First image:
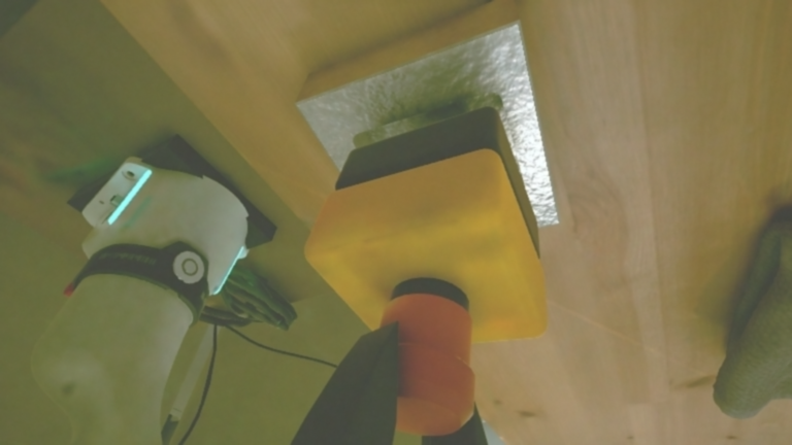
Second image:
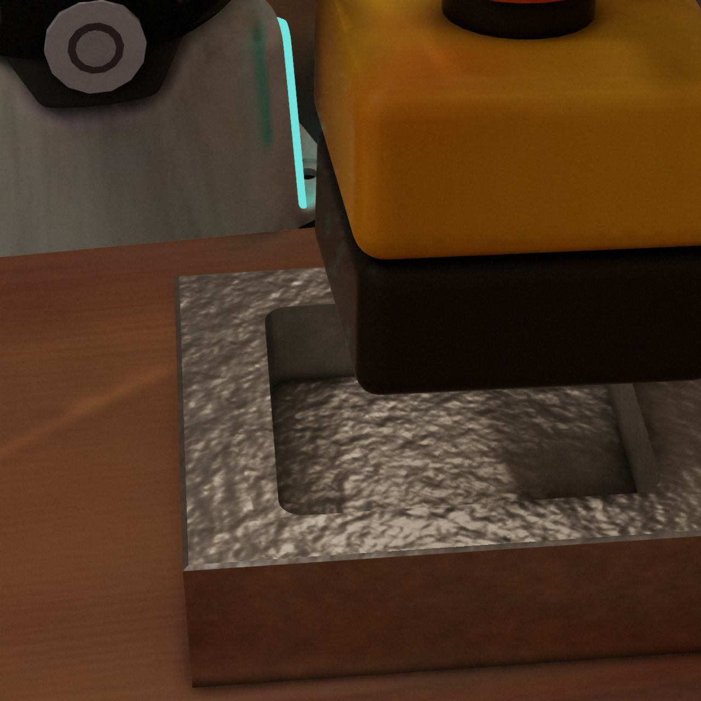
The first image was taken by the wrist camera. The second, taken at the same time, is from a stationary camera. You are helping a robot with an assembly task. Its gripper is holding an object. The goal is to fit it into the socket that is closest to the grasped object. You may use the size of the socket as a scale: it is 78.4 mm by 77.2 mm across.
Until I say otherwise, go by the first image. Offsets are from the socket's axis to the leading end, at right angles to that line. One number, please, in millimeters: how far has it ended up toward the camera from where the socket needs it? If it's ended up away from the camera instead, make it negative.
+11 mm

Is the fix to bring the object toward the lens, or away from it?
Away from the lens, 11 mm.

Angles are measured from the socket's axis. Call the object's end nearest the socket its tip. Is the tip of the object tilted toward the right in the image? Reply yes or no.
yes

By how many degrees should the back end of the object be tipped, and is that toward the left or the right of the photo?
6°, toward the right.

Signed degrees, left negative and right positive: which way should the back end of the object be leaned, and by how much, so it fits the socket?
+6°

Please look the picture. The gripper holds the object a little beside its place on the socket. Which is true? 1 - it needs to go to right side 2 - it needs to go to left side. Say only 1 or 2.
2

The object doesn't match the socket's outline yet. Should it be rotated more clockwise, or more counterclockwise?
It should be rotated more clockwise.

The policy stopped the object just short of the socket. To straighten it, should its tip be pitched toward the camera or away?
Its tip should be pitched toward the camera.

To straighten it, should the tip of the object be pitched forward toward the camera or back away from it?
The tip should be pitched forward toward the camera.
